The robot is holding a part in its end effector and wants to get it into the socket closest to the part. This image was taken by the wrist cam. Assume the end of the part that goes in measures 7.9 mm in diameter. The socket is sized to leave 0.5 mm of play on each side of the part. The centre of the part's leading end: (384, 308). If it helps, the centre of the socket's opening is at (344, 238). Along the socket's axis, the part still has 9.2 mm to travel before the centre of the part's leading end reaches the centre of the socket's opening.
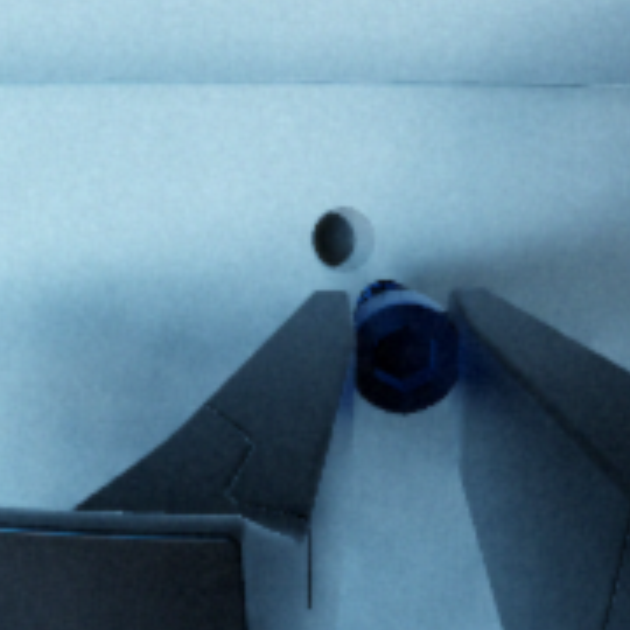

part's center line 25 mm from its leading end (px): (402, 353)
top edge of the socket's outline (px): (344, 207)
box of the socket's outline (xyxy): [313, 207, 375, 270]
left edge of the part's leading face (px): (354, 307)
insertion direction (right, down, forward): [-0.16, 0.11, 0.98]
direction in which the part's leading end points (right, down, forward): [-0.01, -0.02, 1.00]
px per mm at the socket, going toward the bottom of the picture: 7.0
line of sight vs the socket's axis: 11°
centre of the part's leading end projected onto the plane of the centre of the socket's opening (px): (369, 304)
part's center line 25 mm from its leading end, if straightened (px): (438, 321)
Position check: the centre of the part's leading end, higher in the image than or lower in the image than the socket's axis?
lower
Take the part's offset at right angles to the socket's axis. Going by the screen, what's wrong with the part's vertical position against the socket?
It's low
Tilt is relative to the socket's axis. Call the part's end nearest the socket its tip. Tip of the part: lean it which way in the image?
Left
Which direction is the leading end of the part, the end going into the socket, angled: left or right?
right
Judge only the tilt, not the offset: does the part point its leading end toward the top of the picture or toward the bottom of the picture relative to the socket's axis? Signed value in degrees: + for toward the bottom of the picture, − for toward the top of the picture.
-8
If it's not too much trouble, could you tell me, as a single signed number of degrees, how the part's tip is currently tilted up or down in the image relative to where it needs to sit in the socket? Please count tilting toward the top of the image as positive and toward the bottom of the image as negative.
+8°
